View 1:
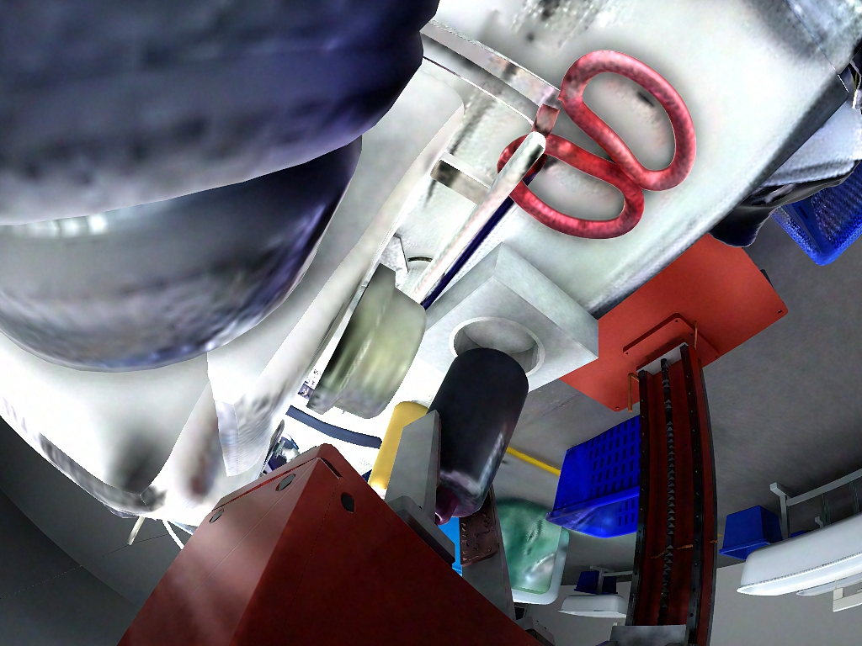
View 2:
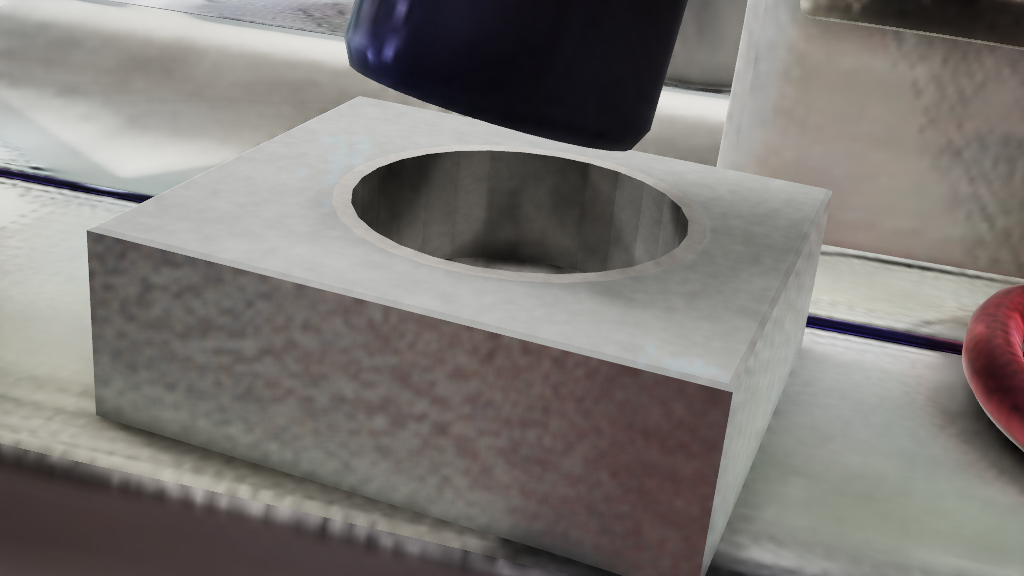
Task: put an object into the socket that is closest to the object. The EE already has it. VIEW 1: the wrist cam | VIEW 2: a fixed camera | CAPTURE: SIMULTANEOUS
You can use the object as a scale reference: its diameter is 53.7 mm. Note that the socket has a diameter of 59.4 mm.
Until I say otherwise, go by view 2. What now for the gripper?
Tilt the object's back end 12 degrees left and 10 degrees towards the camera, pivoting on its leading end. Move the object 6.5 mm right. Then guide it straight in.
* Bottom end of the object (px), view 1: [489, 378]
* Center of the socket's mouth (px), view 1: [496, 351]
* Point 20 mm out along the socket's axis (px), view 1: [490, 374]
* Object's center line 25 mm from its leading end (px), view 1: [479, 403]
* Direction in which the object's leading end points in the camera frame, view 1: [0.38, -0.52, 0.77]
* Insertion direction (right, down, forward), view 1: [0.28, -0.72, 0.64]
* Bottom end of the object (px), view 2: [491, 103]
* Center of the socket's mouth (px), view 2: [520, 205]
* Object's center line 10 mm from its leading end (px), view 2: [508, 46]
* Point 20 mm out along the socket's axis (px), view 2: [530, 95]
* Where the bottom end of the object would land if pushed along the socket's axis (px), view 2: [483, 204]
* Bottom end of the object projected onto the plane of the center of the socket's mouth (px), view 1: [494, 357]
